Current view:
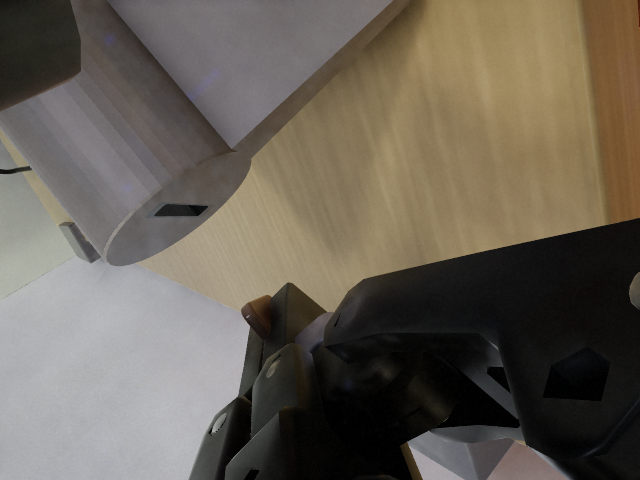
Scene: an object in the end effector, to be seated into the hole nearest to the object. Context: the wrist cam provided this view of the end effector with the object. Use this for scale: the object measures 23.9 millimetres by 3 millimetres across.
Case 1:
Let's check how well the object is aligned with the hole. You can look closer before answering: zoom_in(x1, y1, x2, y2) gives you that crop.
zoom_in(80, 140, 310, 370)
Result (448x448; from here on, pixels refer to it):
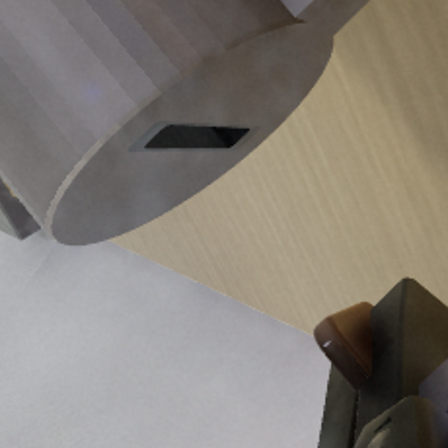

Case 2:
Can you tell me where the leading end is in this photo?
(339, 313)

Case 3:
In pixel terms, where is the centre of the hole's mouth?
(201, 137)

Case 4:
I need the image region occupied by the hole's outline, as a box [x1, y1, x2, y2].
[141, 124, 251, 148]

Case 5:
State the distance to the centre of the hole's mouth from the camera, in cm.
13.9 cm

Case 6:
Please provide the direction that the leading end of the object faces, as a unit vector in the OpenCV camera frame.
[-0.65, -0.75, 0.09]

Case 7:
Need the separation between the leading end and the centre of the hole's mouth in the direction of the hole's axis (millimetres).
29.7 mm

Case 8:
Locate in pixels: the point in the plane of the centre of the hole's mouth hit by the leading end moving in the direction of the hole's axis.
(190, 130)

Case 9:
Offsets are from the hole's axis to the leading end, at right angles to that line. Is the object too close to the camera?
Yes.

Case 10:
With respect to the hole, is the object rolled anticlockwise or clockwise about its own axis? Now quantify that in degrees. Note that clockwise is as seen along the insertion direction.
Clockwise, 4°

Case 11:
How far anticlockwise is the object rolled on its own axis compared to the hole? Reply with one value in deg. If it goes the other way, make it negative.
-4

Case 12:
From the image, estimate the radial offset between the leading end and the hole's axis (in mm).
5.2 mm
